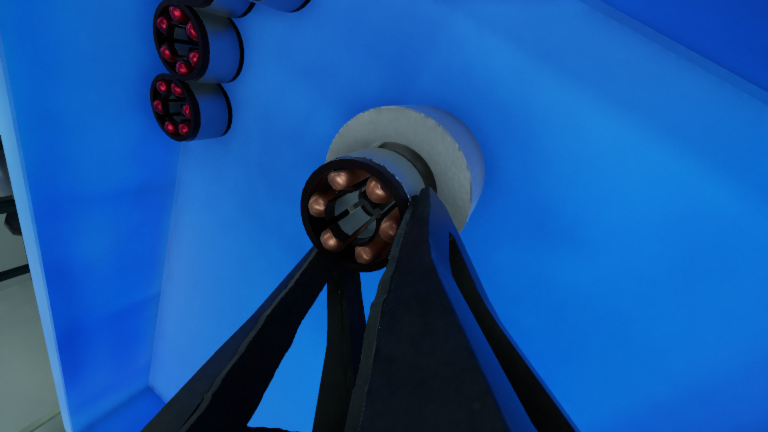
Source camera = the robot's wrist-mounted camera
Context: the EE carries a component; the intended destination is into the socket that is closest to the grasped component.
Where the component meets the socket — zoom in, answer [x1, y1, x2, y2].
[300, 70, 470, 240]
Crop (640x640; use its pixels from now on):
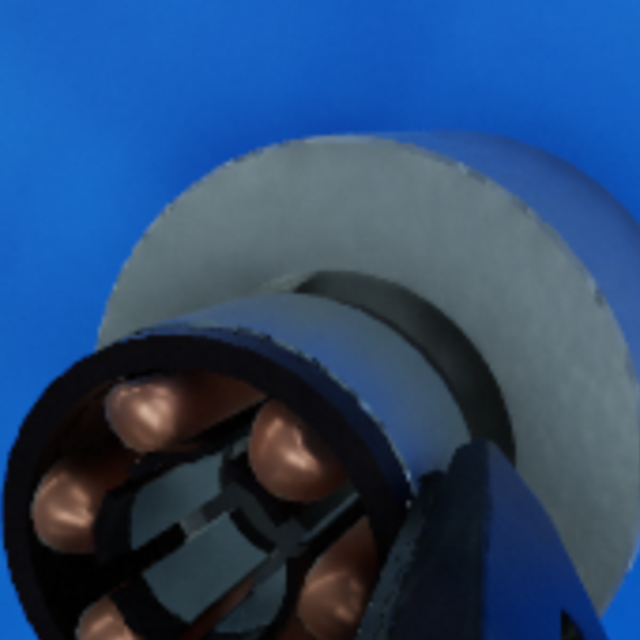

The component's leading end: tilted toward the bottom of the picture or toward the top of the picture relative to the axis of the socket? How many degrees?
1 degree down

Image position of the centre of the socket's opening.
(338, 455)

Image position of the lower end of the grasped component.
(304, 477)

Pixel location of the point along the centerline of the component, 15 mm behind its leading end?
(240, 525)

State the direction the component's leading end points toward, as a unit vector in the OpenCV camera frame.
[0.35, -0.32, 0.88]

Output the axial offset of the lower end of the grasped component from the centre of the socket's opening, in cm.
0.74

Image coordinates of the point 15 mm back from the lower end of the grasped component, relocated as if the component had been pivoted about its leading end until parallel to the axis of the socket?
(229, 526)
